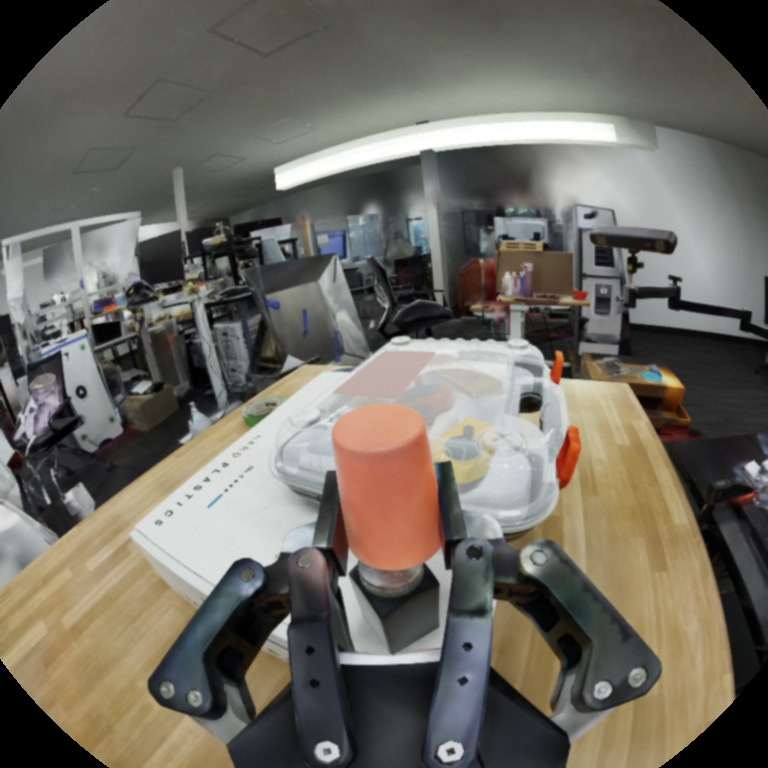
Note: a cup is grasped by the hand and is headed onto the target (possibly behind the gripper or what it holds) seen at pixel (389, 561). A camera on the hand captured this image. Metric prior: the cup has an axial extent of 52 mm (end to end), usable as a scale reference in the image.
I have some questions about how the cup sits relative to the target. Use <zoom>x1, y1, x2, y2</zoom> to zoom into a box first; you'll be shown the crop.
<zoom>290, 420, 560, 690</zoom>
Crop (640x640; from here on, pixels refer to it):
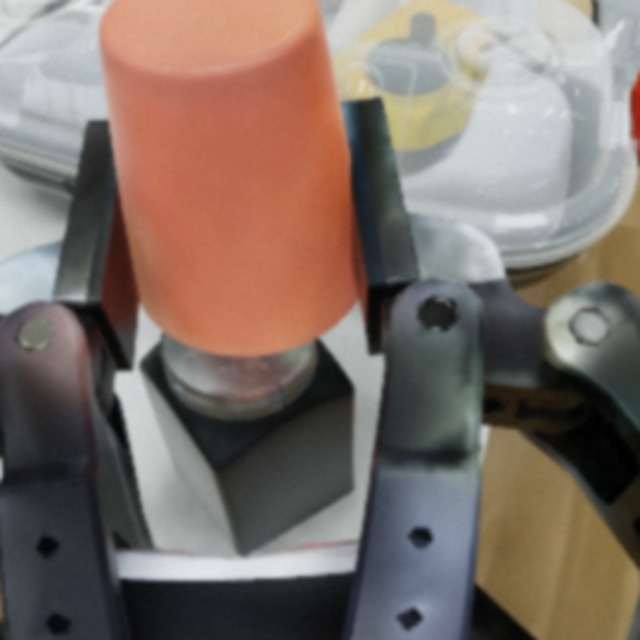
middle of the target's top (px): (234, 334)
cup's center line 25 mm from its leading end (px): (231, 159)
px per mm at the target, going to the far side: 4.0
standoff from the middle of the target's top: 24 mm
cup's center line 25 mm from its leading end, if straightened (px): (235, 159)
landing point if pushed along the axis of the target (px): (260, 341)

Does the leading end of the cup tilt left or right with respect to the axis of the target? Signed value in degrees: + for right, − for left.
+1

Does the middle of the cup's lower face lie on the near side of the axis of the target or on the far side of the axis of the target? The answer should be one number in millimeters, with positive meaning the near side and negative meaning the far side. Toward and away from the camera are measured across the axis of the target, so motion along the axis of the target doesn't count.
+3
